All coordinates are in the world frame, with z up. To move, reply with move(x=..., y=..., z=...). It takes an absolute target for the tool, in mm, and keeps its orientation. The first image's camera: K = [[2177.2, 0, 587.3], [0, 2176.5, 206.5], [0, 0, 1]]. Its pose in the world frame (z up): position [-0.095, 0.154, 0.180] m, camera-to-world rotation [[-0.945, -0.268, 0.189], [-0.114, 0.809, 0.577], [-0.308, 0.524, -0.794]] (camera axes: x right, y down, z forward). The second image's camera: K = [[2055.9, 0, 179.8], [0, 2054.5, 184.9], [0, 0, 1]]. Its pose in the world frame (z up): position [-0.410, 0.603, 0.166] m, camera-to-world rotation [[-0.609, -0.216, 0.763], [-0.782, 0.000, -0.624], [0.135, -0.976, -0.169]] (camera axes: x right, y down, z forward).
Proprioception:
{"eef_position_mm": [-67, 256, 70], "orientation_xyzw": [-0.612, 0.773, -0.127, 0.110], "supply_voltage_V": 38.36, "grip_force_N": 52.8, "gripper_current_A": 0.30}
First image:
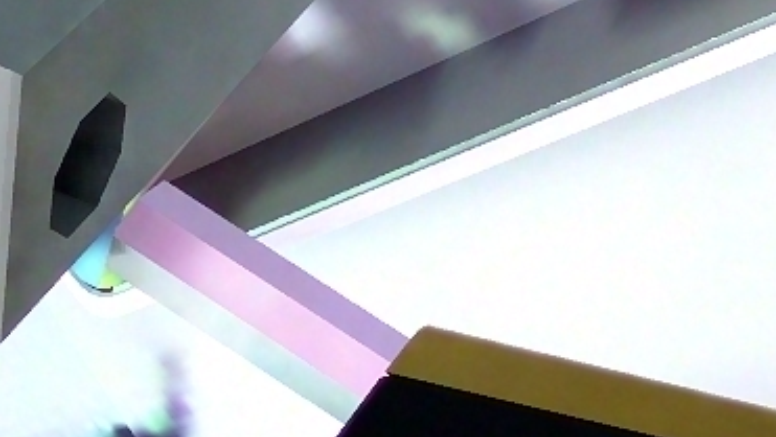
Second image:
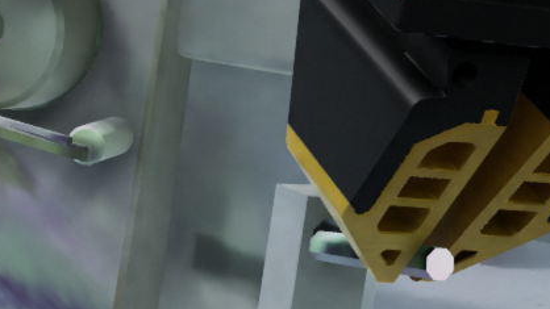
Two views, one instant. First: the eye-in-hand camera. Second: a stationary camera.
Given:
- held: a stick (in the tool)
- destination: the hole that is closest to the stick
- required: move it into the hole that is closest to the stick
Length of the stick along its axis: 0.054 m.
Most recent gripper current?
0.30 A
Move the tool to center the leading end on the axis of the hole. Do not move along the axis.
move(x=-68, y=252, z=71)
